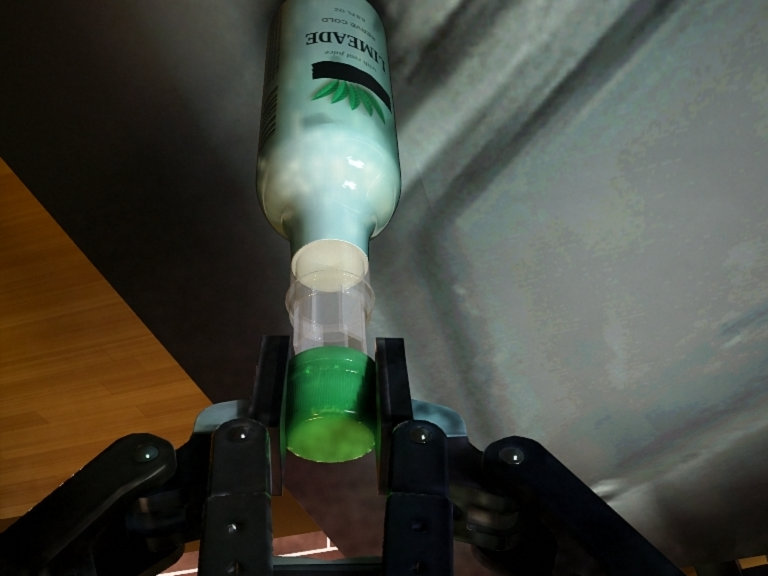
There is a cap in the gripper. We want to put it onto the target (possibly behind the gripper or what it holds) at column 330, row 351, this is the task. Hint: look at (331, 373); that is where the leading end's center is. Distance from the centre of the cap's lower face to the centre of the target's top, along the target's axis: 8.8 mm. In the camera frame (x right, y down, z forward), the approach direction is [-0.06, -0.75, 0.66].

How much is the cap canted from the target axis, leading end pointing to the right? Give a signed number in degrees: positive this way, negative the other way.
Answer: 0.5
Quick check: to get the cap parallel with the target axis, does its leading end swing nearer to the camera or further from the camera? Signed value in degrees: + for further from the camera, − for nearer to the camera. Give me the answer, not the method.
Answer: 0.3
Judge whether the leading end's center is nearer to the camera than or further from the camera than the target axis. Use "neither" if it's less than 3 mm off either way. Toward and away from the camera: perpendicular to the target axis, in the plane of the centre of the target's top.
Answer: neither
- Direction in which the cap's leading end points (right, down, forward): [-0.05, -0.75, 0.66]
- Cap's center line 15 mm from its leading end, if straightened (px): (331, 423)
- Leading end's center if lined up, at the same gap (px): (331, 378)
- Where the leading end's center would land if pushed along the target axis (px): (331, 347)
